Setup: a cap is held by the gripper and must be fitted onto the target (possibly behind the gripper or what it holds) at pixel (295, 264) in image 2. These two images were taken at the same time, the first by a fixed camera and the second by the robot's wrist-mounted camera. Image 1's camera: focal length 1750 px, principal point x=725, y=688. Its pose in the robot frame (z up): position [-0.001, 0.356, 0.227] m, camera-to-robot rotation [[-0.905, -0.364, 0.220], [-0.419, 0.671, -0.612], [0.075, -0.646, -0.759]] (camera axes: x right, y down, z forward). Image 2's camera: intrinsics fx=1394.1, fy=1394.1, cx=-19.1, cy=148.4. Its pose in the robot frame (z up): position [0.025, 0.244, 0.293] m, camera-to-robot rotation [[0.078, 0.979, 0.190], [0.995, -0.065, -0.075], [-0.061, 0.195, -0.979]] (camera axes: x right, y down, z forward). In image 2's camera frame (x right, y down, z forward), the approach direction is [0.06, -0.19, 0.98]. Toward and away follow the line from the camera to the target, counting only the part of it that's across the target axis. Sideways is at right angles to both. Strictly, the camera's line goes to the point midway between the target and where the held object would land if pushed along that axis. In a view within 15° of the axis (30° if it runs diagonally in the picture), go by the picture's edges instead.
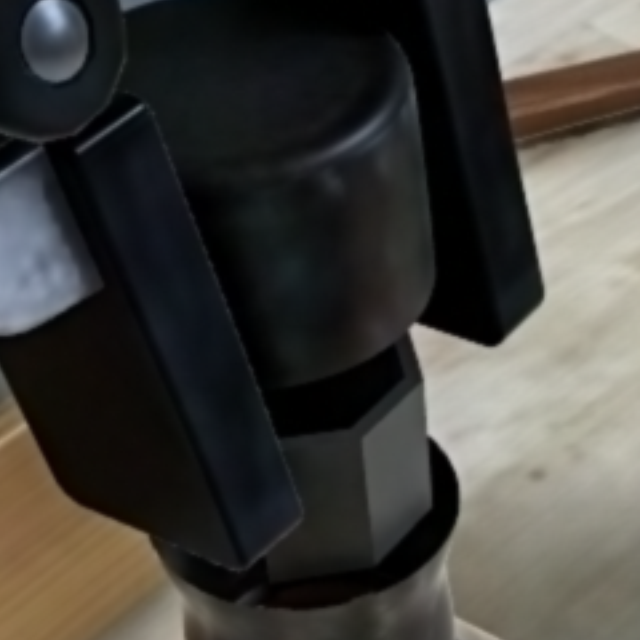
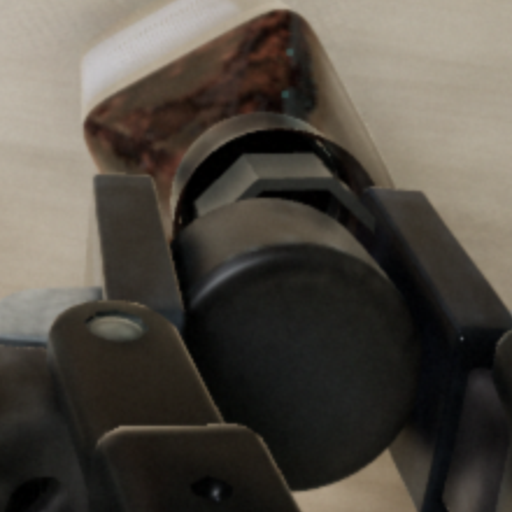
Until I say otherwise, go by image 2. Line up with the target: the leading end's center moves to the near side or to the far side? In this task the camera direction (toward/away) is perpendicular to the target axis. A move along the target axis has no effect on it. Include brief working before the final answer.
Image 2: leading end at x=260, y=309, target at x=295, y=264
Image 1: leading end at x=269, y=282, target at x=285, y=363
Let g be the gap along the axis, d the offset away from image 2's camera, and s the offset to the right in image 2
s ≈ -5.9 mm
In image 2 it looks 2.6 mm out along the axis: 0.31 g + 0.95 d + 0.05 s = 2.6
In image 1 it looks 6.5 mm out along the axis: 0.78 g + 0.17 d - 0.6 s = 6.5
Solving: g = 3.4 mm, d = 1.9 mm
Answer: near side
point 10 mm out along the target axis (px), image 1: x=270, y=259
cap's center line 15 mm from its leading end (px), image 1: x=229, y=117
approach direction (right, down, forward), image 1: [-0.08, 0.65, 0.76]
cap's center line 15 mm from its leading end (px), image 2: x=287, y=362
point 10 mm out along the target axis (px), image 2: x=309, y=289
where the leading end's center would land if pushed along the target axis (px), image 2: x=256, y=300
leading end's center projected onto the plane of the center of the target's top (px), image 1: x=274, y=316
